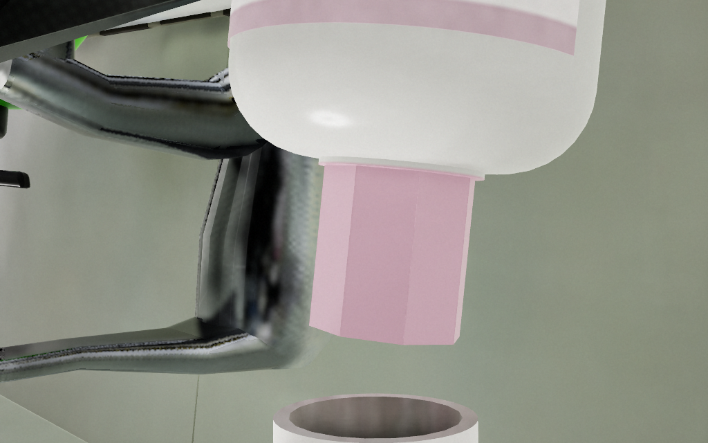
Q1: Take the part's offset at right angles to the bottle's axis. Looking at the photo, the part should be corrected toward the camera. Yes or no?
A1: No
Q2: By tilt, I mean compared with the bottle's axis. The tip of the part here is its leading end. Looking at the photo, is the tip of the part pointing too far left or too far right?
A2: It's pointing too far left.
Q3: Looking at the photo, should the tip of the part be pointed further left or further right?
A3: It should be pointed further right.
